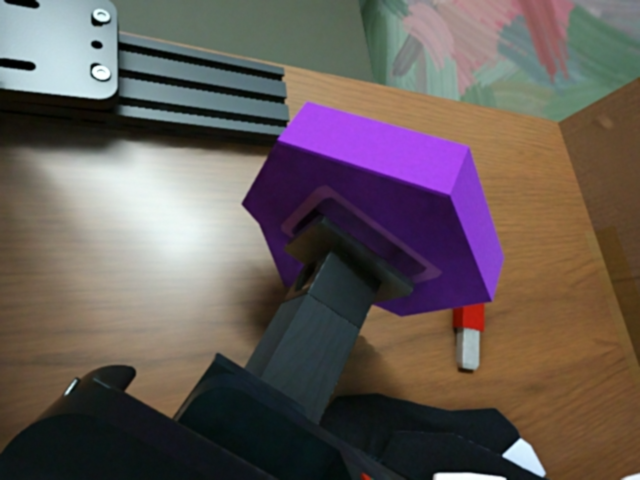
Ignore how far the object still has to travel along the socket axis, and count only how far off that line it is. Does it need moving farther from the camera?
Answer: No.

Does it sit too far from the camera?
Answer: Yes.

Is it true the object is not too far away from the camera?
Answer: No
